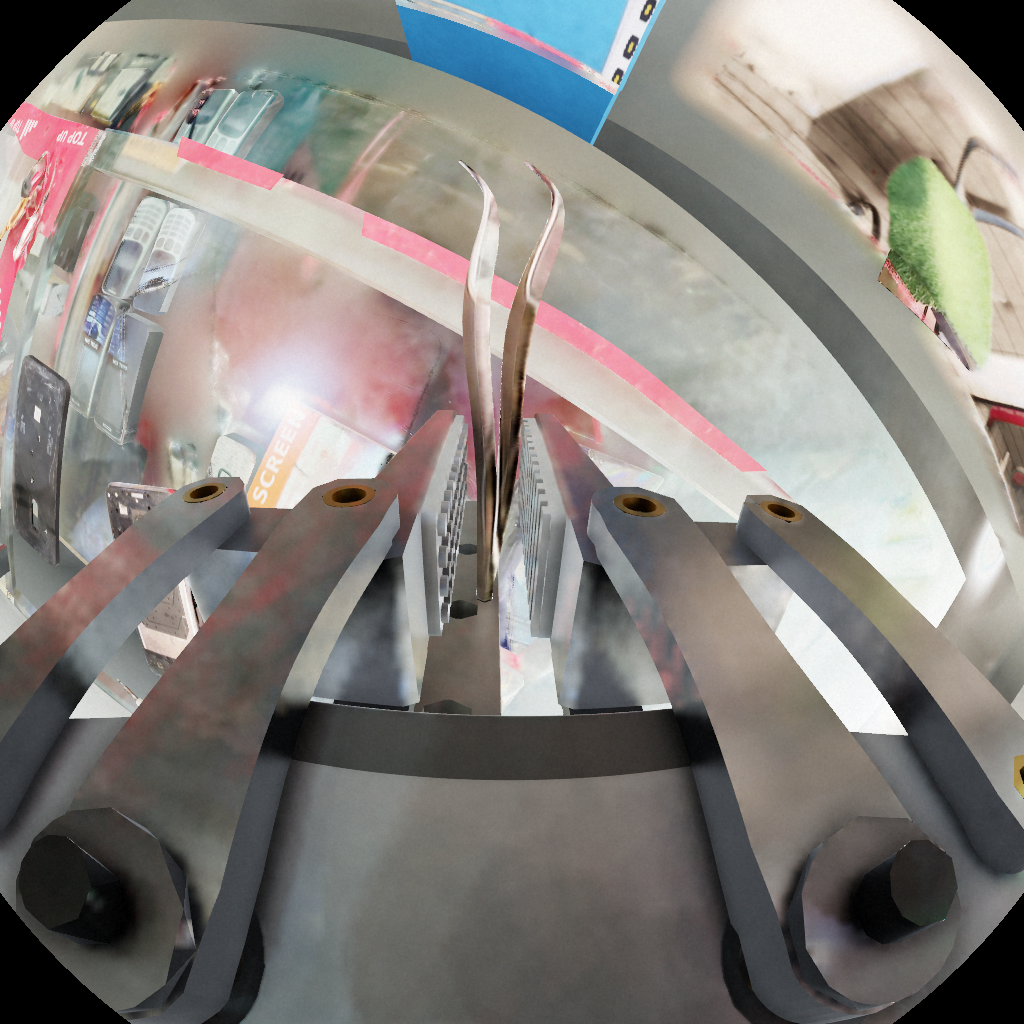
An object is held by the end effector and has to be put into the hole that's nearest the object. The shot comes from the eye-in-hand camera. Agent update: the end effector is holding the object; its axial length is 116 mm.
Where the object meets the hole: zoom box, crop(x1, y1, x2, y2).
crop(420, 470, 570, 620)
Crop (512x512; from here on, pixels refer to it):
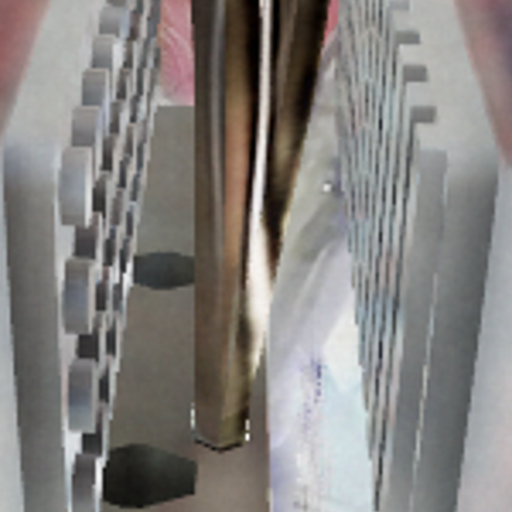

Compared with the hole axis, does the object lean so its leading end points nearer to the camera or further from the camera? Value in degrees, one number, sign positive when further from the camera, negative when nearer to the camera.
10

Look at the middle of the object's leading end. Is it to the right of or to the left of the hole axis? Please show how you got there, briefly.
Leading end at [219, 434], hole at [135, 475]
Gap along the axis ≈ 1.3 mm
Pushed straight in, it lands at [218, 446]
Its miss has a component of 82.9 px to the right
Scale that way ≈ 11.6 px/mm
Offset = 82.9 / 11.6 = 7.1 mm
Answer: Right

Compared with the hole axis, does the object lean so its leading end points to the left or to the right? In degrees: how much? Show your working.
Leading end at [219, 434]
30 mm back along its center line: [240, 134]
If it were straight, that would be at [232, 106]
The difference has a component of 6.6 px to the right
At about 12.79 px/mm, that's 6.6 / 12.79 = 0.5 mm
Its back end leans asin(0.5 / 30) = 1° that way, so its leading end points to the left
Answer: Left, 1°

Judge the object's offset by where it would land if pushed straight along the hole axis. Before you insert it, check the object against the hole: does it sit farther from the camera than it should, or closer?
Farther
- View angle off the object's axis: 49°
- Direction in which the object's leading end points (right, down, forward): [-0.09, 0.87, 0.49]
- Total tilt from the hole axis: 10°
